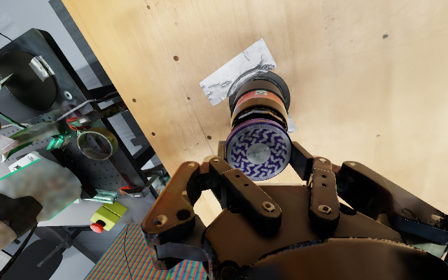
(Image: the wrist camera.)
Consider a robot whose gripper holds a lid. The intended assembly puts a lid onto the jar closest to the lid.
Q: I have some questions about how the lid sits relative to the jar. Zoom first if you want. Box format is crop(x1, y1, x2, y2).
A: crop(220, 100, 340, 220)
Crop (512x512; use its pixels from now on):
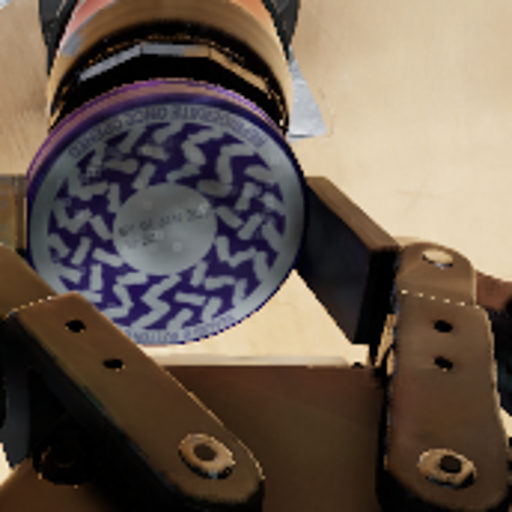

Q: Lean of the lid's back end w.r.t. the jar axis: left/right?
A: right

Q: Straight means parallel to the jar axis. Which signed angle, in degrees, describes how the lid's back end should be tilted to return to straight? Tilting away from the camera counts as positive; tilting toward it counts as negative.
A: +4.6°

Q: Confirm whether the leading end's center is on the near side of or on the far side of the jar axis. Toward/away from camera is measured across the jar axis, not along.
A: far side

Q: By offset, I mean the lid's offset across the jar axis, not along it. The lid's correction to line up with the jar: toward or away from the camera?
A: Toward
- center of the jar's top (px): x=163, y=166
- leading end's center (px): x=158, y=213
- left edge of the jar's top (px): x=45, y=163
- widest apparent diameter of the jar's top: 245 px
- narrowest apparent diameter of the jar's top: 208 px
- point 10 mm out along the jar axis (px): x=163, y=187
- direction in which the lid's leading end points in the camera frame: [0.01, -0.42, 0.91]
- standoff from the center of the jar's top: 13 mm
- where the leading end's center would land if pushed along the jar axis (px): x=159, y=186
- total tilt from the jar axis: 11.6°
